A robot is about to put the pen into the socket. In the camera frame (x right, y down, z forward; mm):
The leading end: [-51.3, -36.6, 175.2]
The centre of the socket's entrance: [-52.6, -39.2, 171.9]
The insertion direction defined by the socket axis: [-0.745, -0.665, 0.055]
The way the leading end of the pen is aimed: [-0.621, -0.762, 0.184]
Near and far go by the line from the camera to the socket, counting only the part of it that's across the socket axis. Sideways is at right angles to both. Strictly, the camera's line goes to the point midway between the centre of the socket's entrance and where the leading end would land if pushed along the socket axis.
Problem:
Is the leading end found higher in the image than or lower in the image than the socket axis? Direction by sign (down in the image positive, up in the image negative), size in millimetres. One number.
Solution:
1
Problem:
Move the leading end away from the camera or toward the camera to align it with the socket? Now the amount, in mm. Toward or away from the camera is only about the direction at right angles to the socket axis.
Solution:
toward, 3 mm
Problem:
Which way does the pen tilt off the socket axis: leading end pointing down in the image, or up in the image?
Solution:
up
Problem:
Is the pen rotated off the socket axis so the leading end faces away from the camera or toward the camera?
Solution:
away
